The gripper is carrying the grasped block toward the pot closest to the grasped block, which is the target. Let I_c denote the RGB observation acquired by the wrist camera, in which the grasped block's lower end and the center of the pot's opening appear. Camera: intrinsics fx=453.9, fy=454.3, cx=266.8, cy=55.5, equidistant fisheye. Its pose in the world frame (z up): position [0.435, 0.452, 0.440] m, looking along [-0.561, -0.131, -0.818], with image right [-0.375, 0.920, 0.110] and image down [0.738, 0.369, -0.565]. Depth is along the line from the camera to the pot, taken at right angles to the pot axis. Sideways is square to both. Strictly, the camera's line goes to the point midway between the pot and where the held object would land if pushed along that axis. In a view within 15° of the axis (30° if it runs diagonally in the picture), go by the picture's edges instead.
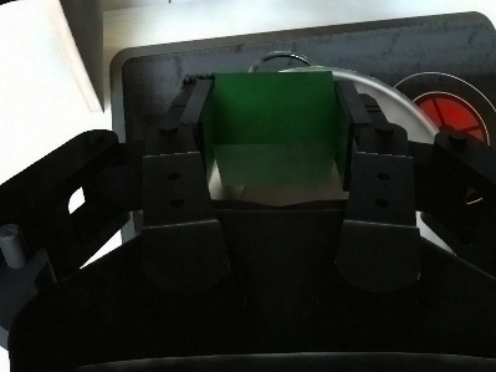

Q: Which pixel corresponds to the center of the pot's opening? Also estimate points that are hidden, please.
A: (334, 188)
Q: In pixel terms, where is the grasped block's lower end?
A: (273, 153)
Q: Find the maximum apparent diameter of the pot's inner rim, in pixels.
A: 270 px
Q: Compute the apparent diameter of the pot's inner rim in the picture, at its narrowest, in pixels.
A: 252 px
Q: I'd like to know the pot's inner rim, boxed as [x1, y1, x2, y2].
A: [193, 71, 458, 328]
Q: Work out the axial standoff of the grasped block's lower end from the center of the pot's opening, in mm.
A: 16 mm
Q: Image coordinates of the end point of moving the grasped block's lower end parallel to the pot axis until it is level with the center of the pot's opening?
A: (268, 168)
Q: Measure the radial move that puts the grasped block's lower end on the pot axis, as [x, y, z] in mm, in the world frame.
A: [-2.4, 28.7, 0.0]
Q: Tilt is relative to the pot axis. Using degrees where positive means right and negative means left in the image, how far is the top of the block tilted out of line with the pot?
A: -6°
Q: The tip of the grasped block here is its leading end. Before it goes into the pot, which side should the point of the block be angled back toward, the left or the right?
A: It should be angled back toward the left.
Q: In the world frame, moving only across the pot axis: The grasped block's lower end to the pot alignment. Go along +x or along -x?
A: -x
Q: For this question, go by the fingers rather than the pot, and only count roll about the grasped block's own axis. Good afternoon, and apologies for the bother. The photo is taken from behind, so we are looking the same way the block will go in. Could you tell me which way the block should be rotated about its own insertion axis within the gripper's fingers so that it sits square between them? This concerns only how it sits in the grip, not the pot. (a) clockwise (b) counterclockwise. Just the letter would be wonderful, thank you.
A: a
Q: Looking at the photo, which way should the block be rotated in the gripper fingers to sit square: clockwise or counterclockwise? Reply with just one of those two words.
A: clockwise
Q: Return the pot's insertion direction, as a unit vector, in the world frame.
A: [0.00, 0.00, -1.00]
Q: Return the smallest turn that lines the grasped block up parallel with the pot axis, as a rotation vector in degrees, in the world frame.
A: [-6, -1, 0]
